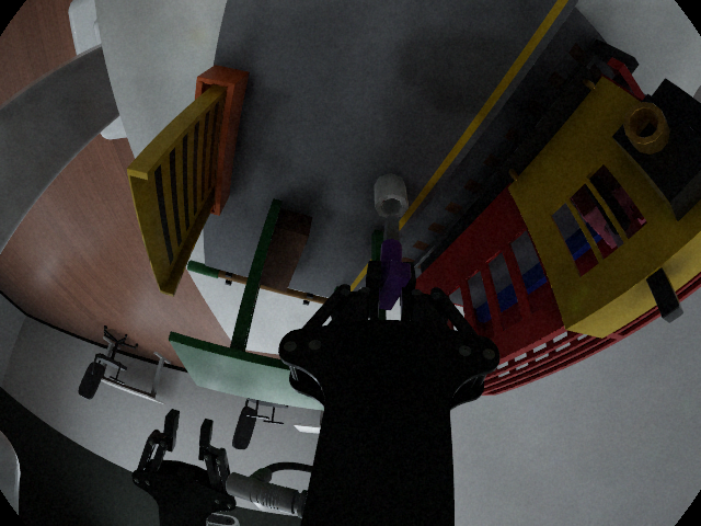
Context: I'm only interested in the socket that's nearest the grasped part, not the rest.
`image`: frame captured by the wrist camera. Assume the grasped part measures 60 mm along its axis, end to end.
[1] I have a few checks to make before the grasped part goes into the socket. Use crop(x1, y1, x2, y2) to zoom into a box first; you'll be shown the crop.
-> crop(330, 160, 440, 270)
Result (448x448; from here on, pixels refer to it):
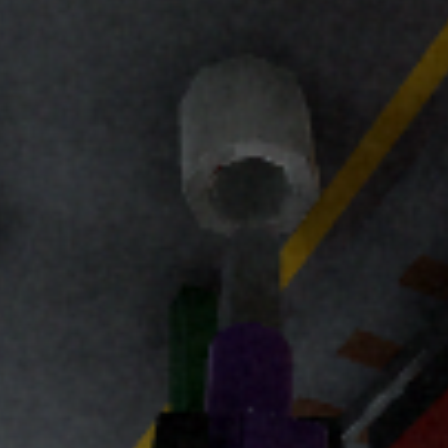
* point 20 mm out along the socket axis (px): [258, 277]
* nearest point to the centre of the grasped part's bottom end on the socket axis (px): [254, 225]
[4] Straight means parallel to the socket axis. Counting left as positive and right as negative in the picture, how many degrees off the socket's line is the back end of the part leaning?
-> 4°
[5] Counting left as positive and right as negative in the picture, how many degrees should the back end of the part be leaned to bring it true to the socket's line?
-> -4°
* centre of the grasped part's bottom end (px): [251, 240]
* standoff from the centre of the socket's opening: 8.1 mm
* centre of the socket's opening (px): [251, 192]
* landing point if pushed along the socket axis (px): [249, 207]
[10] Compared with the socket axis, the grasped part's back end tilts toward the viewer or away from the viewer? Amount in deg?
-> toward, 1°
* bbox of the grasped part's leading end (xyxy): [226, 221, 276, 258]
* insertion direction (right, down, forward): [0.04, -0.80, 0.60]
